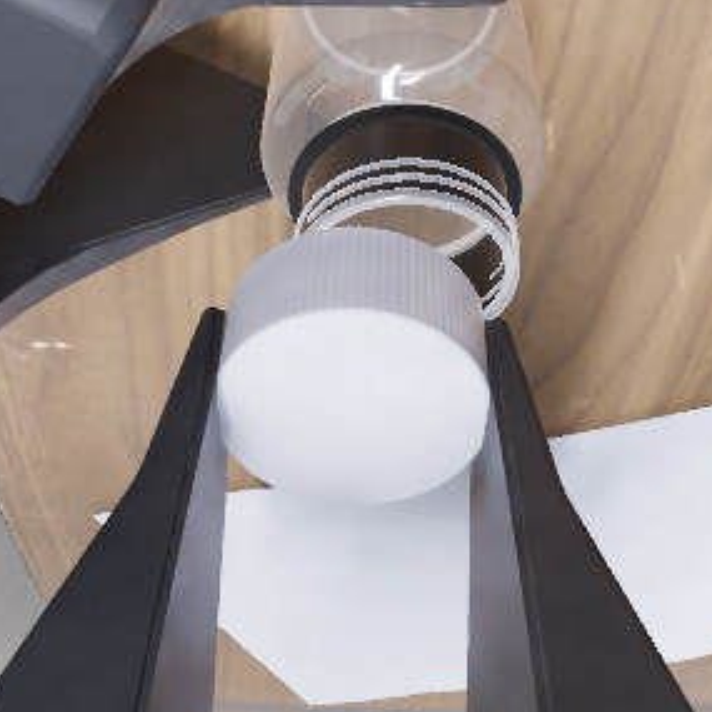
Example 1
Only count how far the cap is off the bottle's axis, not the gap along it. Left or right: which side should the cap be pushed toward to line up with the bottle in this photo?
right

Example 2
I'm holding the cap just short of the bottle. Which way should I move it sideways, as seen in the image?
Right.

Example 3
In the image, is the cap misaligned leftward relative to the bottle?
Yes

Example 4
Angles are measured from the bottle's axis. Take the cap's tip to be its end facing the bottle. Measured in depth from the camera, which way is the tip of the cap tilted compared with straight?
Away from the camera

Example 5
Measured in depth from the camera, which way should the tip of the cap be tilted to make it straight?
Toward the camera

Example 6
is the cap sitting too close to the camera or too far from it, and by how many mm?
too far from the camera, 4.1 mm
